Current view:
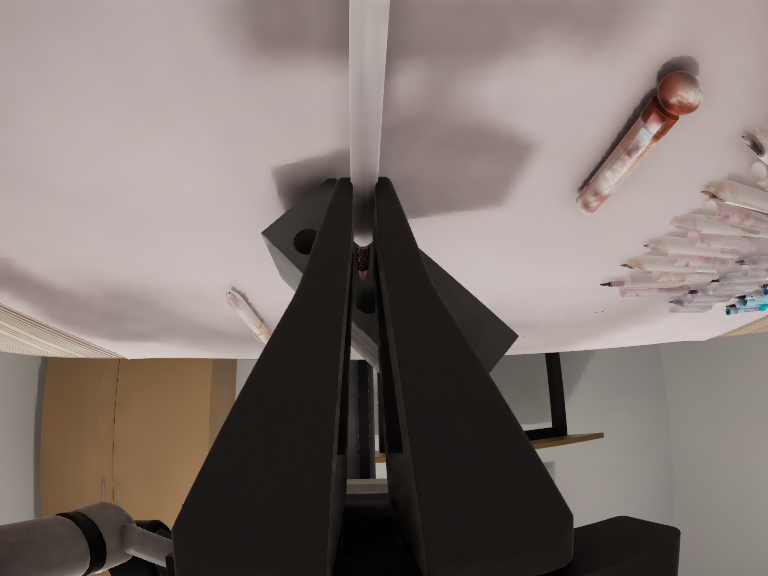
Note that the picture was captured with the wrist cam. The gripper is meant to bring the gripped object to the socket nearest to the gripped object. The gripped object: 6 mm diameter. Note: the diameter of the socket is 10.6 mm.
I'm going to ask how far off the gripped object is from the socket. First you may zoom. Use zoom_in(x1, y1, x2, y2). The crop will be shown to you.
zoom_in(310, 210, 430, 330)
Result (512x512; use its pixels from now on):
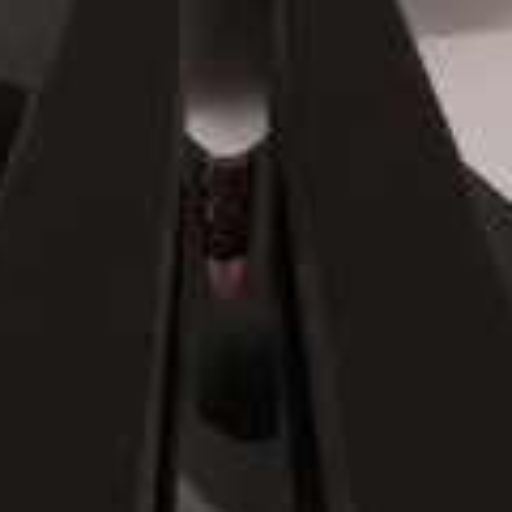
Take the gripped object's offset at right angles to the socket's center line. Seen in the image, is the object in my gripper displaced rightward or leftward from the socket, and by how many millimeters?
Leftward, 2.6 mm
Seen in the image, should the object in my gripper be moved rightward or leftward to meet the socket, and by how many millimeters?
Rightward, 2.6 mm
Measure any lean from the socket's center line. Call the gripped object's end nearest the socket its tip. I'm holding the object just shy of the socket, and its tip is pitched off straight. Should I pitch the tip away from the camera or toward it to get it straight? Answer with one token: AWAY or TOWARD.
AWAY
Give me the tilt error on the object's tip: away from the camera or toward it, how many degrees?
Toward the camera, 7°
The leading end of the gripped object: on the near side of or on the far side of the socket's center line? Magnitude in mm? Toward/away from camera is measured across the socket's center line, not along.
1.9 mm to the far side
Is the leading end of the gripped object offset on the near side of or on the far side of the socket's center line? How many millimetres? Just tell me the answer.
1.9 mm to the far side
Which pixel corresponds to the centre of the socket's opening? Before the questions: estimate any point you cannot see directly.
[254, 378]
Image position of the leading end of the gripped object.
[224, 295]
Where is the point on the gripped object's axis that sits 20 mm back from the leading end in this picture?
[226, 140]
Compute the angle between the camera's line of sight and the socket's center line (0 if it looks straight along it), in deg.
19
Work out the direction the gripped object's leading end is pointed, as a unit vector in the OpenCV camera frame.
[-0.05, 0.46, 0.88]
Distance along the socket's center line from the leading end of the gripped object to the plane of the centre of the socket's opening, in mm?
12.1 mm
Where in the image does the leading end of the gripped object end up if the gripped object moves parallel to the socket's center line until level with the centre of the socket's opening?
[222, 353]
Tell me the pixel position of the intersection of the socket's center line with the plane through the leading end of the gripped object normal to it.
[259, 322]
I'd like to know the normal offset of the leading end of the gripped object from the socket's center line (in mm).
3.3
